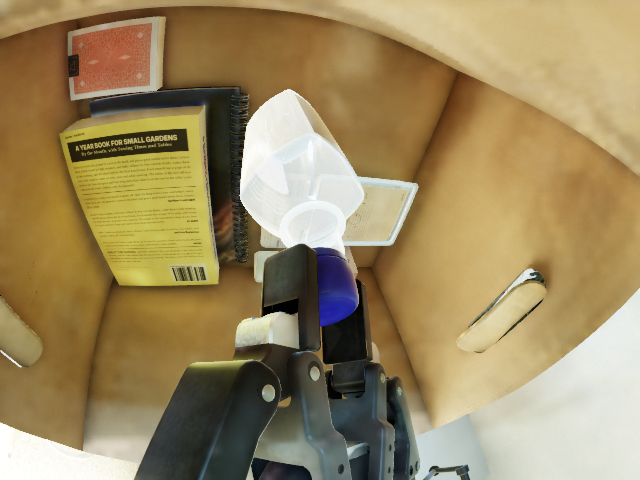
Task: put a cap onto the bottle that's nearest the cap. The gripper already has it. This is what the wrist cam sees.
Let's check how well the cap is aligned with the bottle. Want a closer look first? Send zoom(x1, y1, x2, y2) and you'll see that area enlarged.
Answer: zoom(250, 210, 360, 320)
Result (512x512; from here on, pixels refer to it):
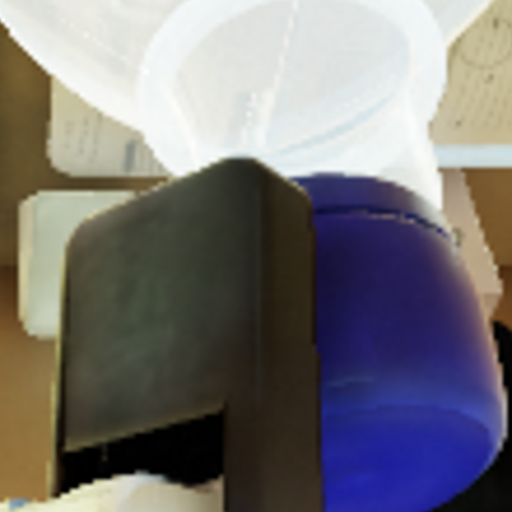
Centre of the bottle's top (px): (328, 215)
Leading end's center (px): (294, 272)
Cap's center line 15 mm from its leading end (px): (329, 410)
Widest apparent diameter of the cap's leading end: 322 px
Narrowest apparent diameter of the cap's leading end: 182 px
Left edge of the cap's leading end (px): (138, 311)
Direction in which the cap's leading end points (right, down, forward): [-0.21, -0.74, 0.64]
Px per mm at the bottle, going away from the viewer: 7.0
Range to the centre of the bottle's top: 12.3 cm
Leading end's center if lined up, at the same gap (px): (339, 255)
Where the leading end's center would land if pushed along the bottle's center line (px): (284, 231)

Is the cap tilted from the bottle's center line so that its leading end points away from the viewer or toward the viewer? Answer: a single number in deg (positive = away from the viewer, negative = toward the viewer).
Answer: -6

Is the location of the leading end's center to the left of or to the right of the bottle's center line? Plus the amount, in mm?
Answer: Left, 4.4 mm

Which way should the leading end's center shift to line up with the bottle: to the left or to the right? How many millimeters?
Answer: Right, 4.4 mm

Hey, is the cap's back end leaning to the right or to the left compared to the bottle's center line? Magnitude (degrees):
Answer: 0°

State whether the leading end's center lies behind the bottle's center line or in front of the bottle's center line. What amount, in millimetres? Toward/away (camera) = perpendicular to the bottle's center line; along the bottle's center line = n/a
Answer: Behind, 0.7 mm
